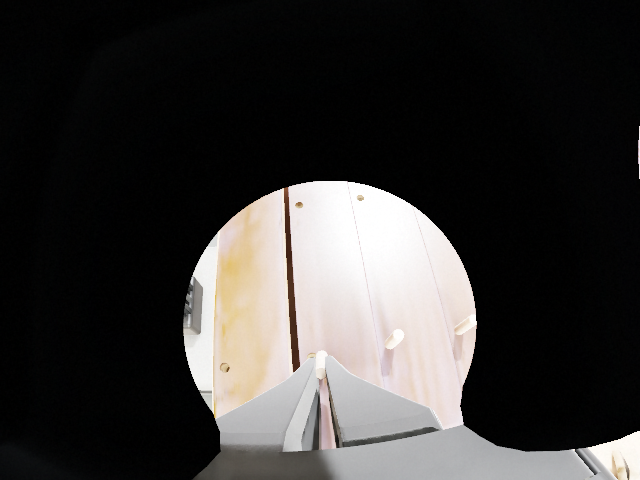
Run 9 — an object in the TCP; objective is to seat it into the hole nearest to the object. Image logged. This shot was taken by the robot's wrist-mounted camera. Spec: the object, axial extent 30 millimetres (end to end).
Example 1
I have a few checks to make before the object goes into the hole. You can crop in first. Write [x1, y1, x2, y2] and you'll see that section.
[270, 300, 370, 400]
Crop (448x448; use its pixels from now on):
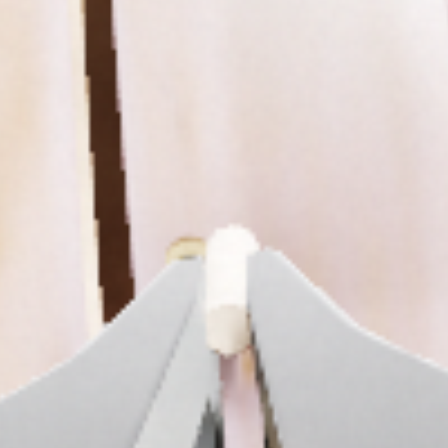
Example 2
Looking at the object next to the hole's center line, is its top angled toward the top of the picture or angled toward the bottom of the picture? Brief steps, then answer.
Lower end at (232, 249)
30 mm back along its center line: (228, 328)
If it were straight, that would be at (235, 190)
The difference has a component of 133.3 px toward the bottom of the picture
At about 11.02 px/mm, that's 133.3 / 11.02 = 12.1 mm
Its top leans asin(12.1 / 30) = 24° that way, so its lower end points toward the top of the picture
Answer: Down
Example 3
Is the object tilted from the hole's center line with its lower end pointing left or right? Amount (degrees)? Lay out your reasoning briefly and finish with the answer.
Lower end at (232, 249)
30 mm back along its center line: (228, 328)
If it were straight, that would be at (235, 190)
The difference has a component of 6.6 px left
At about 11.46 px/mm, that's 6.6 / 11.46 = 0.6 mm
Its top leans asin(0.6 / 30) = 1° that way, so its lower end points right
Answer: Right, 1 deg
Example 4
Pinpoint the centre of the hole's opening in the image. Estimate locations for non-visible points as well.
(189, 258)
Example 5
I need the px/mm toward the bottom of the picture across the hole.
8.7
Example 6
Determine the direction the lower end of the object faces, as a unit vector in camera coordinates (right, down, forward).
[0.02, 0.14, 0.99]
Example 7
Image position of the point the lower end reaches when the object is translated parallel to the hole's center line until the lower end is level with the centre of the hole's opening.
(232, 256)
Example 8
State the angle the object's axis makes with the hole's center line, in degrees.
24 deg
